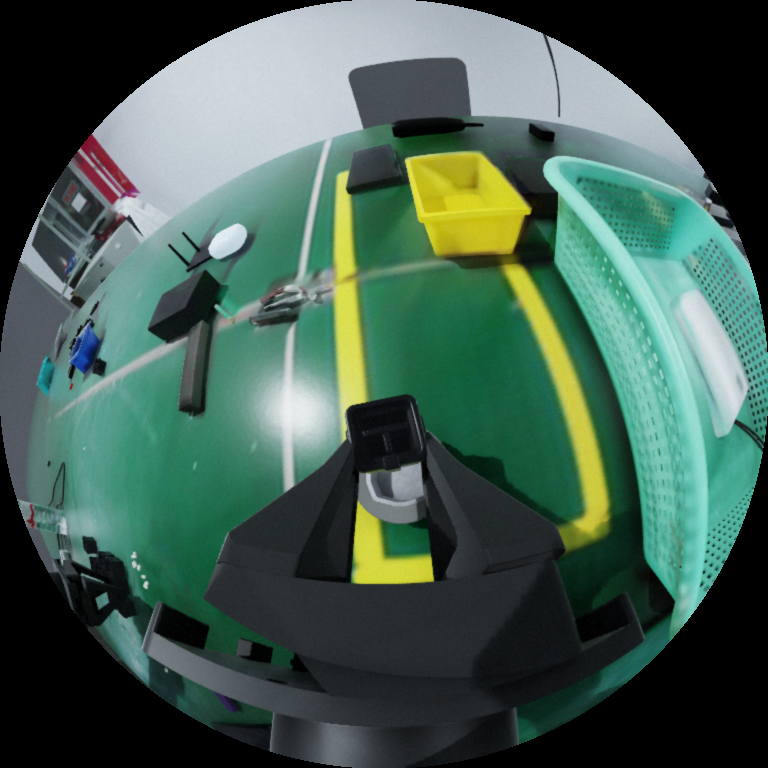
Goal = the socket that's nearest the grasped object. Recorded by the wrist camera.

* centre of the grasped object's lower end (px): [388, 443]
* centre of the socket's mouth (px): [399, 473]
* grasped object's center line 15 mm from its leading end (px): [386, 436]
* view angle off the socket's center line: 8°
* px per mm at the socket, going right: 1.7
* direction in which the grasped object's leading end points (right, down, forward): [0.06, 0.40, 0.91]
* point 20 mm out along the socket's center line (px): [394, 472]
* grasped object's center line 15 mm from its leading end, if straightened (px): [381, 438]
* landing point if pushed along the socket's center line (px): [398, 450]

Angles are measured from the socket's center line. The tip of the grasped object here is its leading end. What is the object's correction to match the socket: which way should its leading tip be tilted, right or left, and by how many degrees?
Right, 8 degrees

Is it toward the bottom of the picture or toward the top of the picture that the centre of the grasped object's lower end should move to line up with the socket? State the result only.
down

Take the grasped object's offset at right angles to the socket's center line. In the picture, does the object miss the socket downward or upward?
It misses upward in the picture.

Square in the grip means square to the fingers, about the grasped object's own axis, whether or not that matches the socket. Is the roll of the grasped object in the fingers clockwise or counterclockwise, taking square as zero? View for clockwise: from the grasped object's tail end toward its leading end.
counterclockwise
